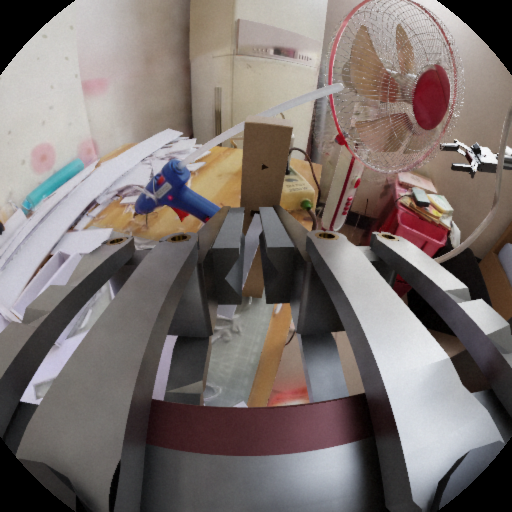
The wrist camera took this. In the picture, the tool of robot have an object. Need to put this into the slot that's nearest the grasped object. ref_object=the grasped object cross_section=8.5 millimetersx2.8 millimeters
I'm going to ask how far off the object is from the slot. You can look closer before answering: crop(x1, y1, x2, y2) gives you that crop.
crop(230, 180, 330, 280)
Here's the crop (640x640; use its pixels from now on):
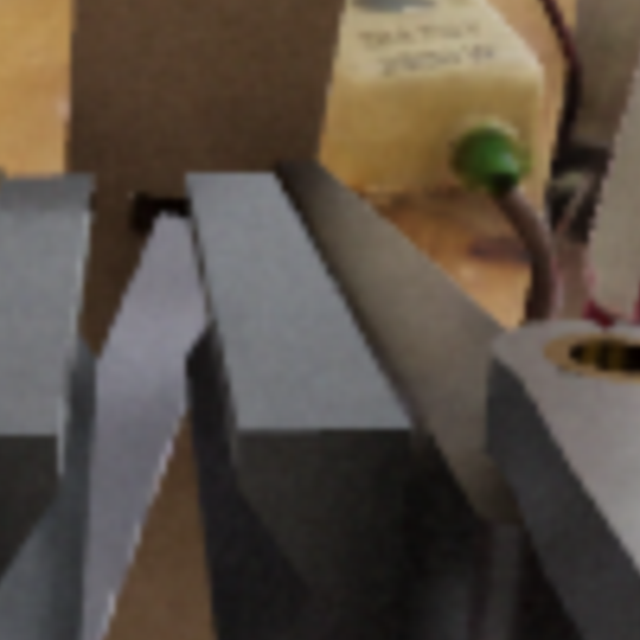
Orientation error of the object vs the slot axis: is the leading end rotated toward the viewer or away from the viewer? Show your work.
Leading end at (201, 231)
30 mm back along its center line: (105, 480)
If it were straight, that would be at (182, 456)
The difference has a component of 40.4 px away from the viewer
At about 8.18 px/mm, that's 40.4 / 8.18 = 4.9 mm
Its back end leans asin(4.9 / 30) = 9° that way, so its leading end points toward the viewer
Answer: Toward
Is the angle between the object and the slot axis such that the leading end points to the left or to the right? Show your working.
Leading end at (201, 231)
30 mm back along its center line: (105, 480)
If it were straight, that would be at (182, 456)
The difference has a component of 75.9 px to the left
At about 12.09 px/mm, that's 75.9 / 12.09 = 6.3 mm
Its back end leans asin(6.3 / 30) = 12° that way, so its leading end points to the right
Answer: Right
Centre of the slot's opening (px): (184, 219)
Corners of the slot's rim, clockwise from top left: (131, 193), (241, 205), (235, 244), (128, 232)
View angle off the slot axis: 37 deg
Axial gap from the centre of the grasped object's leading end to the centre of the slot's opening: 1.5 mm
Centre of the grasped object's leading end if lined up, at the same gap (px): (183, 228)
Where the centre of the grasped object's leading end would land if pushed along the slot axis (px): (202, 222)
